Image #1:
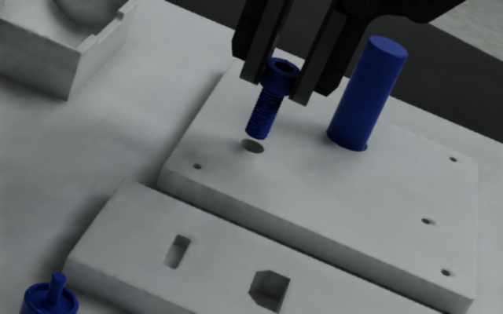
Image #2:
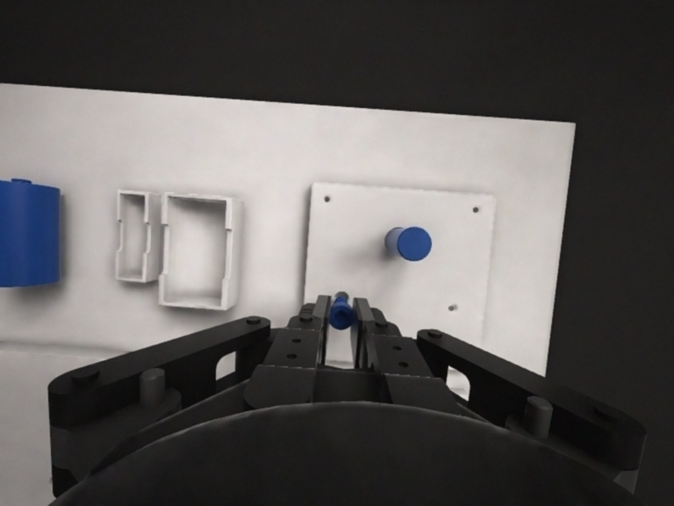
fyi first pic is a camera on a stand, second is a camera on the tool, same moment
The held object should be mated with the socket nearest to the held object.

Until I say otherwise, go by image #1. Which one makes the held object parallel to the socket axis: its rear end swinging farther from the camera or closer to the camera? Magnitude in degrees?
farther, 2°
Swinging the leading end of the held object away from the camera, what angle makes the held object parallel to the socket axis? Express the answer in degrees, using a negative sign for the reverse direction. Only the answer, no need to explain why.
-2
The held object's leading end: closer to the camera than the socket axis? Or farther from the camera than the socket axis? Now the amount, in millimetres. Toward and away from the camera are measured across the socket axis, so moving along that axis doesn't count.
closer, 2 mm
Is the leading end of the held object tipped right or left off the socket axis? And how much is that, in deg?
left, 1°
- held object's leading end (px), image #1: (255, 133)
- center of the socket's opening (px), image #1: (252, 145)
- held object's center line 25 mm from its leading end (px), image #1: (280, 74)
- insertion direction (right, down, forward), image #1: [-0.34, 0.82, 0.46]
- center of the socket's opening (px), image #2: (341, 298)
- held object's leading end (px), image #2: (340, 303)
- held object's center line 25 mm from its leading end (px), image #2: (341, 316)
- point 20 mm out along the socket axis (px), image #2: (341, 306)
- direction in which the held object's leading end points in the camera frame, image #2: [0.01, -0.09, 1.00]
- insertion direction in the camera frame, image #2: [0.02, -0.06, 1.00]
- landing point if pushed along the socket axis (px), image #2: (340, 301)
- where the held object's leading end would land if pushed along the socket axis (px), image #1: (250, 147)
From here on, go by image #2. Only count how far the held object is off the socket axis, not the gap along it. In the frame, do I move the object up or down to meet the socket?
up
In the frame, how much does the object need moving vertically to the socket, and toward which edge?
2 mm, toward the top edge
